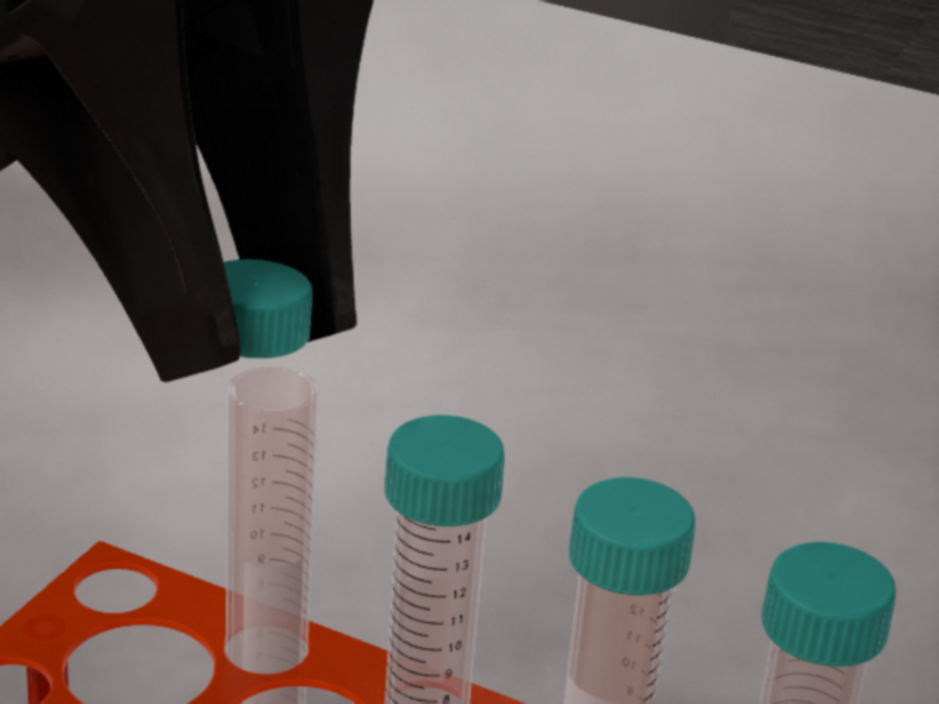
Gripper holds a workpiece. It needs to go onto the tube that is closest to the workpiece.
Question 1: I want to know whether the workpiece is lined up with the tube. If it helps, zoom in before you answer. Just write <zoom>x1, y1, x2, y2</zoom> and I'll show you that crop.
<zoom>130, 220, 330, 420</zoom>
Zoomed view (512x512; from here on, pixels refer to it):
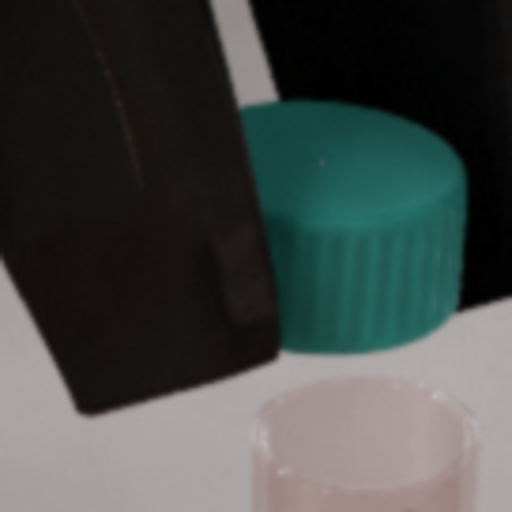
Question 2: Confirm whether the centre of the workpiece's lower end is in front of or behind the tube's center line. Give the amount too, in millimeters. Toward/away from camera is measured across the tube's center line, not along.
behind, 7.5 mm
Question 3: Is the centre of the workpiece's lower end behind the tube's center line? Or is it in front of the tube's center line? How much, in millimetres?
behind, 7.5 mm
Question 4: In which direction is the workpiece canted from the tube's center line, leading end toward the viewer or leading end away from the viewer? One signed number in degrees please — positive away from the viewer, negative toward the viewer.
-4
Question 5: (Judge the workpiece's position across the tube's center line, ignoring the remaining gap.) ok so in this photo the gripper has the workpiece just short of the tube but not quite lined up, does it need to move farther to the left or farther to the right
farther to the right
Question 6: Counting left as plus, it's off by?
4.2 mm
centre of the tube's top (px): (366,433)
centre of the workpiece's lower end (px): (311,289)
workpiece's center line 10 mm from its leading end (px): (322,165)
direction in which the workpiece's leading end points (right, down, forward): [-0.12, 0.89, 0.45]
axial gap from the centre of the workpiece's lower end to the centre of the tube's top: 7.6 mm
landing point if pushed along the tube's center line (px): (309,377)
